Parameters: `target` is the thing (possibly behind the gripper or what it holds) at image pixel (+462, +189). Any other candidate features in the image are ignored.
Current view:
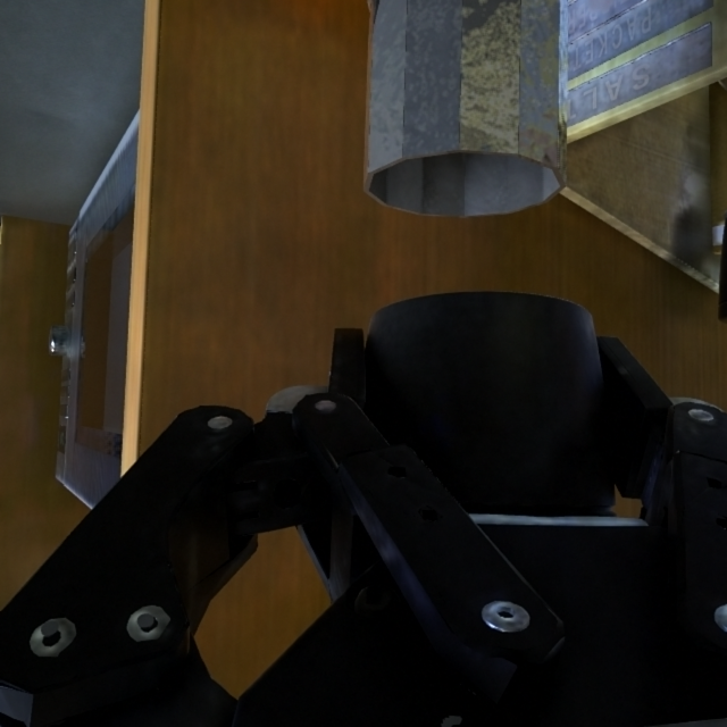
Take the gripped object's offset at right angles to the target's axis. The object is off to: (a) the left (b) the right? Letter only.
b
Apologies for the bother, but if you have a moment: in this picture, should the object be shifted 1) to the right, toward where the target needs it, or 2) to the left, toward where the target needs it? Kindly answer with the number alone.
2
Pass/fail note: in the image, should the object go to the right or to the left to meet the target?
To the left
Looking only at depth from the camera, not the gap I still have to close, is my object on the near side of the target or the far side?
It's on the near side.
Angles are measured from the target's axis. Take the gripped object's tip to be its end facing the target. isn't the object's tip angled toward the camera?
no
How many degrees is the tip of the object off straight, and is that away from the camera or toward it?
5.4°, away from the camera
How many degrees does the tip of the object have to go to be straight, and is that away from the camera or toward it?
5.4°, toward the camera
